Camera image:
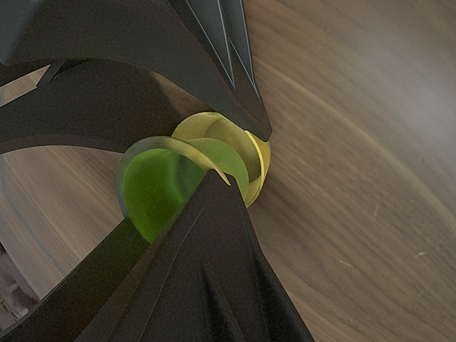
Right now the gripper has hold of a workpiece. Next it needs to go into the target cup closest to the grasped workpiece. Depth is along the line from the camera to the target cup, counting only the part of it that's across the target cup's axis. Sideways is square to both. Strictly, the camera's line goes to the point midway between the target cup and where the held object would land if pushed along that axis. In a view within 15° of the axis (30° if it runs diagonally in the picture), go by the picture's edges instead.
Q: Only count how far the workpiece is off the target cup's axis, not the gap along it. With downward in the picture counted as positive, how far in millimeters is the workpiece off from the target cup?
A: +4 mm
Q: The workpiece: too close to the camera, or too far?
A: Too far
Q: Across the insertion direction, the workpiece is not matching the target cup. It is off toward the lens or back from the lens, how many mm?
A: Back from the lens, 3 mm.
